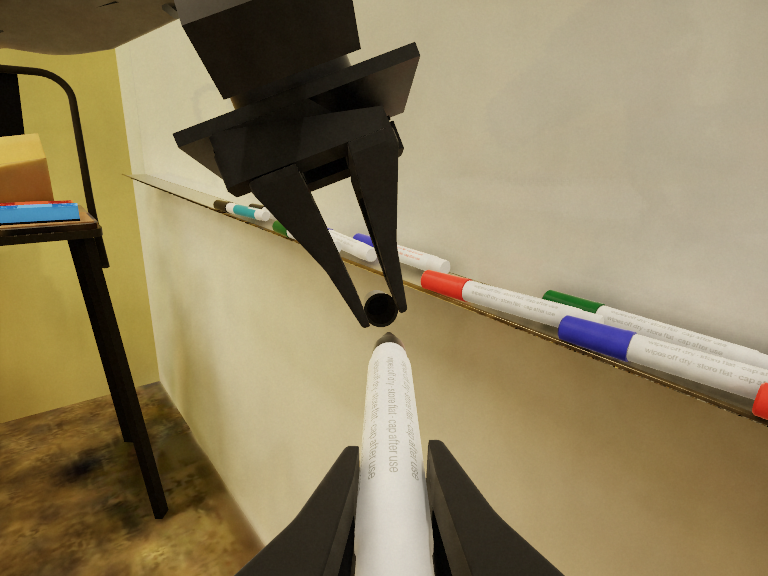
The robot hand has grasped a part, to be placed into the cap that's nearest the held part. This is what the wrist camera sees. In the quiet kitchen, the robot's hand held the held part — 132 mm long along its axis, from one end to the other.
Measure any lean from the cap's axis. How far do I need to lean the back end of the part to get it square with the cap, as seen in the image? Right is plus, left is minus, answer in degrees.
4.5°
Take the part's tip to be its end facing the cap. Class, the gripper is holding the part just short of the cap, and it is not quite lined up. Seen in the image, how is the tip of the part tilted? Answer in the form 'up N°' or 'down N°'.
up 11.3°
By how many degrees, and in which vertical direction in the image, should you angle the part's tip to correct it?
11.3° down
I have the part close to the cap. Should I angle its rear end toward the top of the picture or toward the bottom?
Top
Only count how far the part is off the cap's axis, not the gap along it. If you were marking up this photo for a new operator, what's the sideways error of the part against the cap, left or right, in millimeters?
Right, 0.9 mm
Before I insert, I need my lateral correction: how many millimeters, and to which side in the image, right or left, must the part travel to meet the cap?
0.9 mm, left
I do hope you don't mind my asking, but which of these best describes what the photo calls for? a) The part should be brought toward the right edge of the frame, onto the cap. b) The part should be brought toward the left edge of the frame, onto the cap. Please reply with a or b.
b
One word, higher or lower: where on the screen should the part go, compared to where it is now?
higher
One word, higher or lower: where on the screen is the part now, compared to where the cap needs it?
lower
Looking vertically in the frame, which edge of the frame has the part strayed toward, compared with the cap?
The bottom edge
